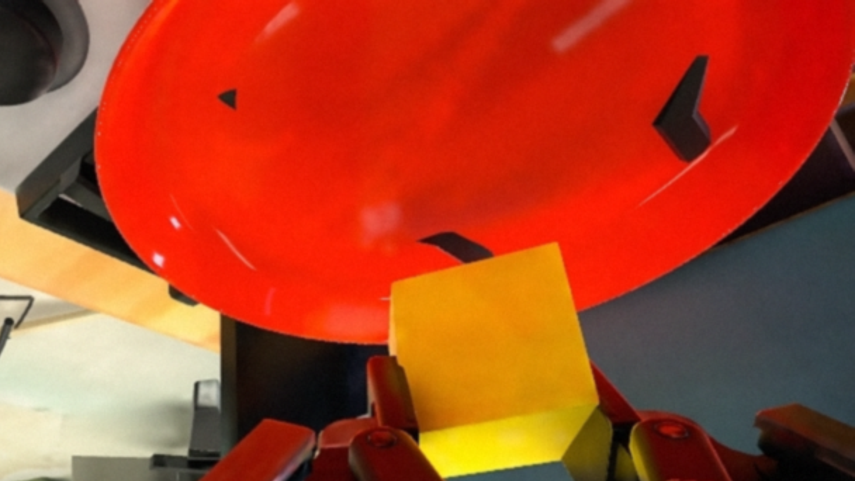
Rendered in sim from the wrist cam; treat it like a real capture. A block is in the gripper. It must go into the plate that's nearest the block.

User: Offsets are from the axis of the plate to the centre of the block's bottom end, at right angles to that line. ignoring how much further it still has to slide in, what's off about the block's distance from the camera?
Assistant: it's too far

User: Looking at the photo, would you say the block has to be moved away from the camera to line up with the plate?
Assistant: No

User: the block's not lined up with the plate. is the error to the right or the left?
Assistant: to the left

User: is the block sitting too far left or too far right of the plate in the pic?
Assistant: too far left

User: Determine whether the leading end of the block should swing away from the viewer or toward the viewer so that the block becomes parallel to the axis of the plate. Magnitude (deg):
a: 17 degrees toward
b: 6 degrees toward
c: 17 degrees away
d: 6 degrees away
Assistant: b

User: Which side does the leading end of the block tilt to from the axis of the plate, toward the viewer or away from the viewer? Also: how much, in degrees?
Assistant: away, 6 degrees
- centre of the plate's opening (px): (452, 195)
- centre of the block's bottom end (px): (464, 297)
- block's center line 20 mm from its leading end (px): (475, 367)
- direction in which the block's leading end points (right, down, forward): [-0.01, -0.82, 0.57]
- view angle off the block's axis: 56 degrees
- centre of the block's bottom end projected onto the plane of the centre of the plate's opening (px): (447, 200)
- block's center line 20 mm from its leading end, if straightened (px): (477, 371)
